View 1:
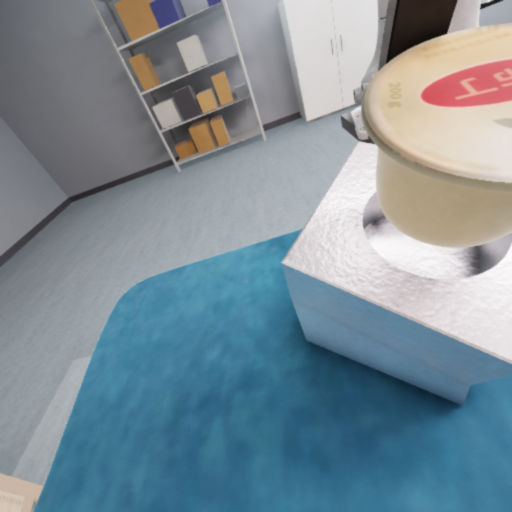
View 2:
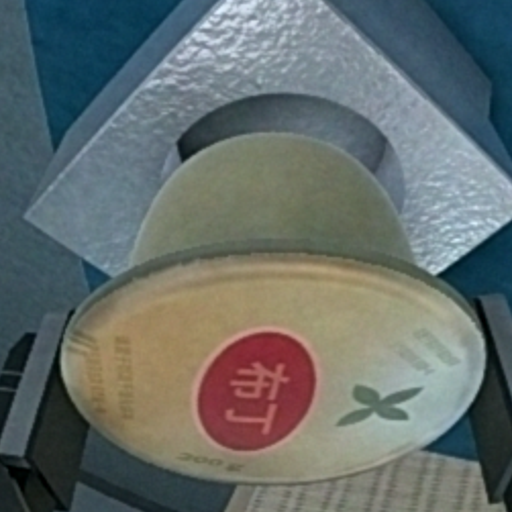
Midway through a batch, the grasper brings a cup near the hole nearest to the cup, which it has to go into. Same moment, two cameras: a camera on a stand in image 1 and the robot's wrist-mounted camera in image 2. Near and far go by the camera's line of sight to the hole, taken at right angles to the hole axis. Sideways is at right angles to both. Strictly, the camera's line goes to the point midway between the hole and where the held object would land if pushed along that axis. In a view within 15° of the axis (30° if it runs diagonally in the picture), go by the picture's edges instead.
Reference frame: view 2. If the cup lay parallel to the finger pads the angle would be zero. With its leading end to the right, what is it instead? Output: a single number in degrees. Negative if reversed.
-1
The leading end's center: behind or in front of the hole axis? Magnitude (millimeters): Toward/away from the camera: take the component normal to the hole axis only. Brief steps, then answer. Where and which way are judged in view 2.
View 2: leading end at (271, 222), hole at (282, 201)
View 1: leading end at (442, 199), hole at (431, 221)
Let g be the gap along the axis, d the offset away from view 2's camera, and s the offset to the right in view 2
s ≈ -2.8 mm
In view 2 it looks 5.0 mm out along the axis: 0.61 g + 0.79 d + 0.01 s = 5.0
In view 1 it looks 10.5 mm out along the axis: 0.66 g - 0.56 d - 0.5 s = 10.5
Solving: g = 11.6 mm, d = -2.6 mm
So: 2.6 mm in front
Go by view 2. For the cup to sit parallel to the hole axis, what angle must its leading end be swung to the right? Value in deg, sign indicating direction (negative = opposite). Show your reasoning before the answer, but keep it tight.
Leading end at (271, 222)
50 mm back along its center line: (274, 402)
If it were straight, that would be at (270, 398)
The difference has a component of 3.5 px to the right
At about 5.59 px/mm, that's 3.5 / 5.59 = 0.6 mm
Its rear end leans asin(0.6 / 50) = 1° that way, so its leading end points to the left
So: +1
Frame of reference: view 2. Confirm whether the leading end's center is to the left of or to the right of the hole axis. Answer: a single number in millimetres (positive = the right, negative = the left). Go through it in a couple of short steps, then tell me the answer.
Leading end at (271, 222), hole at (282, 201)
Gap along the axis ≈ 11.5 mm
Pushed straight in, it lands at (271, 193)
Its miss has a component of 10.8 px to the left
Scale that way ≈ 3.94 px/mm
Offset = 10.8 / 3.94 = 2.7 mm
So: -2.7
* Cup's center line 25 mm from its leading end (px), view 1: (465, 155)
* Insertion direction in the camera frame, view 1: [0.21, 0.51, 0.83]
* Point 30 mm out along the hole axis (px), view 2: (284, 285)
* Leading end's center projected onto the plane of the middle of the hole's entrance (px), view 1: (433, 215)
